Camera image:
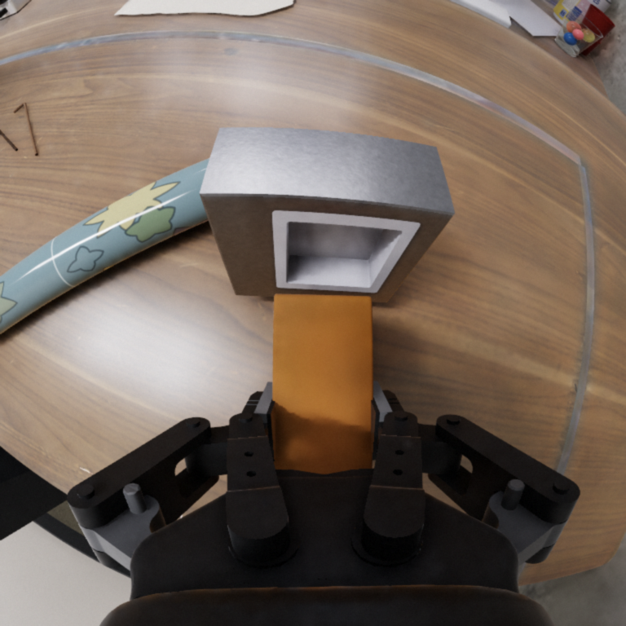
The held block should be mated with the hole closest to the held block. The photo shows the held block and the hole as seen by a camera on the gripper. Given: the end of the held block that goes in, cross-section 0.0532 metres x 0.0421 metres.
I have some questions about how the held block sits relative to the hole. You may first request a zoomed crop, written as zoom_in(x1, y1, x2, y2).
zoom_in(120, 140, 500, 520)
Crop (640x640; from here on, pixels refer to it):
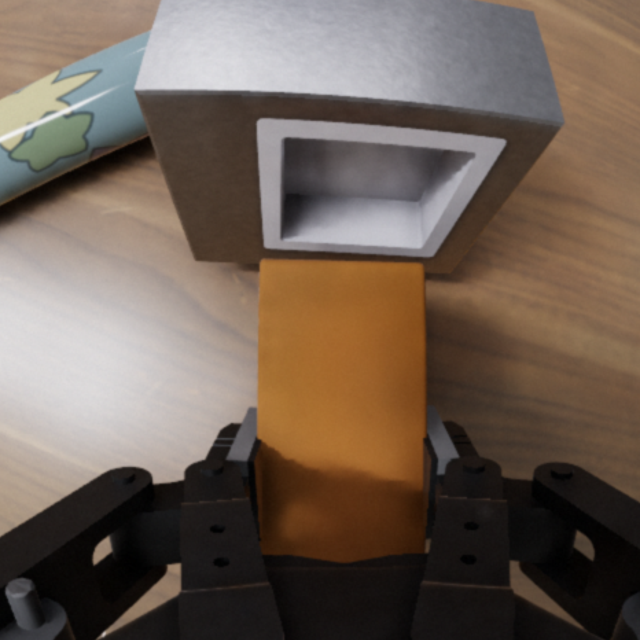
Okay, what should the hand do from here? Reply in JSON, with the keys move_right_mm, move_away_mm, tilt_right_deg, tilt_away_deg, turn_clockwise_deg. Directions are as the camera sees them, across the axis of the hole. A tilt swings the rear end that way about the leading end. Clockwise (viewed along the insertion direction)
{"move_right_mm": 6.5, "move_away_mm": -18.6, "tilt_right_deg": 1, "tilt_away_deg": -10, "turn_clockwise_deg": 6}
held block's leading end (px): (341, 278)
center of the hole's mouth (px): (364, 202)
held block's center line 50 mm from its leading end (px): (336, 448)
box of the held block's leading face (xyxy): [259, 256, 425, 294]
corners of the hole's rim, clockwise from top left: (281, 136), (477, 152), (421, 248), (280, 240)
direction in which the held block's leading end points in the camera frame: [0.03, -0.99, 0.17]
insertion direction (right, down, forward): [0.02, -0.94, 0.33]
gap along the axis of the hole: 15.6 mm
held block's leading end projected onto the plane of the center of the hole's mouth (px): (342, 231)
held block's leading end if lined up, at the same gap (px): (365, 254)
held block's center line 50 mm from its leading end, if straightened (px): (339, 450)
